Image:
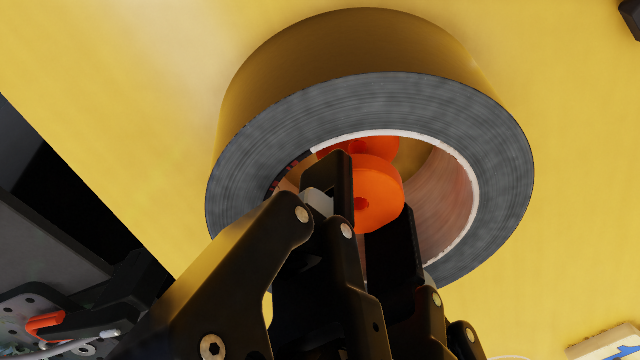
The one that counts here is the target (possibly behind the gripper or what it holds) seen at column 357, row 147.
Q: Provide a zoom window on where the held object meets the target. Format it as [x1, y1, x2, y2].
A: [250, 80, 450, 280]
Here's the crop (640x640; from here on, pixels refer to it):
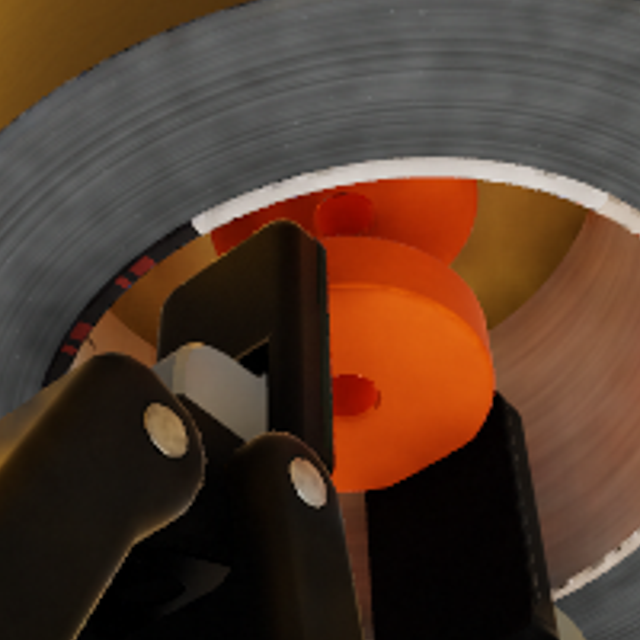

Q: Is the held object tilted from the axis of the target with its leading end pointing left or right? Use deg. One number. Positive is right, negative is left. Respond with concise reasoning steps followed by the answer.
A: Leading end at (343, 342)
10 mm back along its center line: (346, 398)
If it were straight, that would be at (354, 397)
The difference has a component of 7.3 px left
At about 8.22 px/mm, that's 7.3 / 8.22 = 0.9 mm
Its rear end leans asin(0.9 / 10) = 5° that way, so its leading end points right
Final answer: 5

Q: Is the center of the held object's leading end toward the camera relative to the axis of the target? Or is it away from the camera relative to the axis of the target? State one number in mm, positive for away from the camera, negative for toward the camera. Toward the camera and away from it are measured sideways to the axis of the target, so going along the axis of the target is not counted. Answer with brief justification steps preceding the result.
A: Leading end at (343, 342), target at (344, 217)
Gap along the axis ≈ 16.4 mm
Pushed straight on, it lands at (327, 260)
Its miss has a component of 38.6 px away from the camera
Scale that way ≈ 5.77 px/mm
Offset = 38.6 / 5.77 = 6.7 mm
Final answer: 6.7

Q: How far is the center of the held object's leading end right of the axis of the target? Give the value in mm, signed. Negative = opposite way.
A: -3.4
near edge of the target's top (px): (322, 105)
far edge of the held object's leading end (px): (363, 437)
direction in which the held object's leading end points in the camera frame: [0.02, -0.67, 0.74]
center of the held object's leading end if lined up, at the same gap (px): (362, 298)
